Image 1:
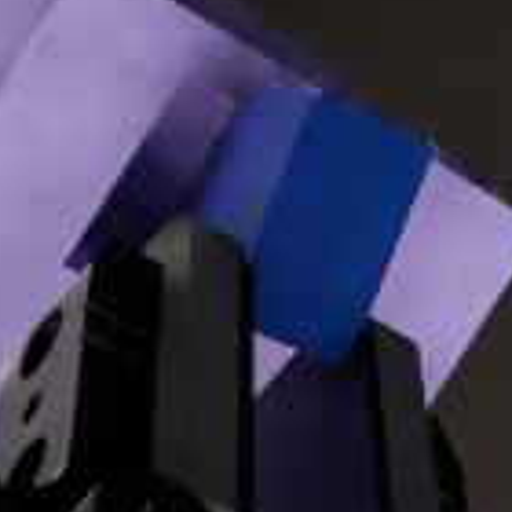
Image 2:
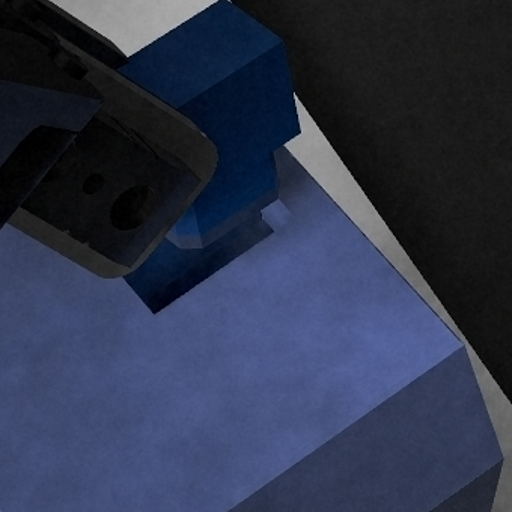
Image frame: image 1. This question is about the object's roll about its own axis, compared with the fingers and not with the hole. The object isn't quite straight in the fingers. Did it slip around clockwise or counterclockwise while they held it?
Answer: It slipped around counterclockwise, 7 degrees.
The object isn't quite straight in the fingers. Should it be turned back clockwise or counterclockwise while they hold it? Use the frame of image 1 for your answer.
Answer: It should be turned back clockwise, 7 degrees.
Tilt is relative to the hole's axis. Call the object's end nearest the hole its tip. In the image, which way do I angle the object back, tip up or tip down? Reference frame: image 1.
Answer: Tip up
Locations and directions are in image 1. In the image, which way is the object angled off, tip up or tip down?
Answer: Tip down
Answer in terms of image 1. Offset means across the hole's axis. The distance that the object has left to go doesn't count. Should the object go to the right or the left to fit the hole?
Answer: It should go to the left.
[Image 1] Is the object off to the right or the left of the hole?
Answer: It's off to the right.
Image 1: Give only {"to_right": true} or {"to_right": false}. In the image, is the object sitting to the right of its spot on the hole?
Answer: {"to_right": true}
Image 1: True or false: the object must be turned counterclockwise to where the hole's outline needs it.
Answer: False
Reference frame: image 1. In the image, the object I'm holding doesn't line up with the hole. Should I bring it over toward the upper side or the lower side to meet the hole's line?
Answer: lower
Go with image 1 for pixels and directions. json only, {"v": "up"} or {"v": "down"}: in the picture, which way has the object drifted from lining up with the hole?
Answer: {"v": "up"}
